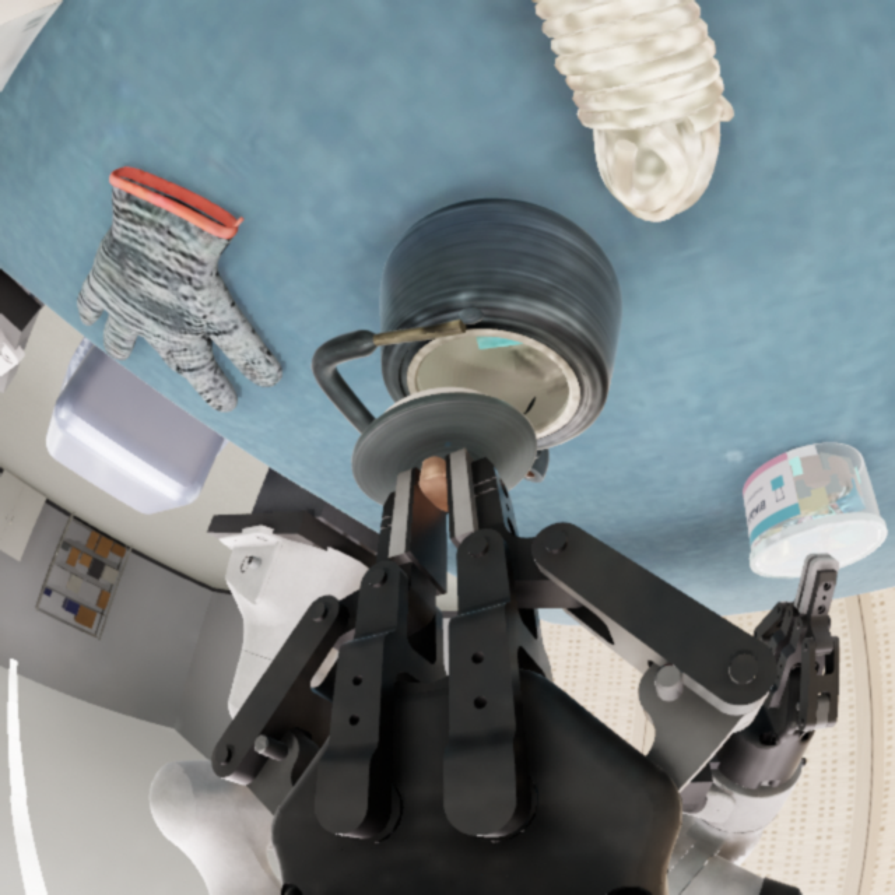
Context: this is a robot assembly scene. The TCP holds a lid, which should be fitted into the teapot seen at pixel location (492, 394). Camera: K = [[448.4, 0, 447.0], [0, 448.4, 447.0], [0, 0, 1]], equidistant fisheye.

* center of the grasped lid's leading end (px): (441, 437)
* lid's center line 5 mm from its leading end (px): (443, 448)
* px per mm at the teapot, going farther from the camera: 1.9
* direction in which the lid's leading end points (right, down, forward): [-0.14, -0.77, 0.62]
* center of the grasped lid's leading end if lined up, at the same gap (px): (487, 427)
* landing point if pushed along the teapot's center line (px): (448, 406)
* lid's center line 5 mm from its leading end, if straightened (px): (438, 449)
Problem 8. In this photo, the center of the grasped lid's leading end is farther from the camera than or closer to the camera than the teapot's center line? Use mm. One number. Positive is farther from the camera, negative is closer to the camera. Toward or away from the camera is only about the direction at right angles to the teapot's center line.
+11.2
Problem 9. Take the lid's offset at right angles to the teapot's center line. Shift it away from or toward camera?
Toward
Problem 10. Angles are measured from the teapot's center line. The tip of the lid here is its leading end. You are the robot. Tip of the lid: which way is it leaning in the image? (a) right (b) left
b
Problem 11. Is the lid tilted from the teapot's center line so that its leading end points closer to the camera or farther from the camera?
farther
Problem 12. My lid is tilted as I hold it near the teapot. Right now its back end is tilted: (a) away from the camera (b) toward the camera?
b
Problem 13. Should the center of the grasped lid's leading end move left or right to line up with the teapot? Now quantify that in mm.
14.3 mm right
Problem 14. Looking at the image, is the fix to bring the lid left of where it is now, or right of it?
The fix is to bring it right.
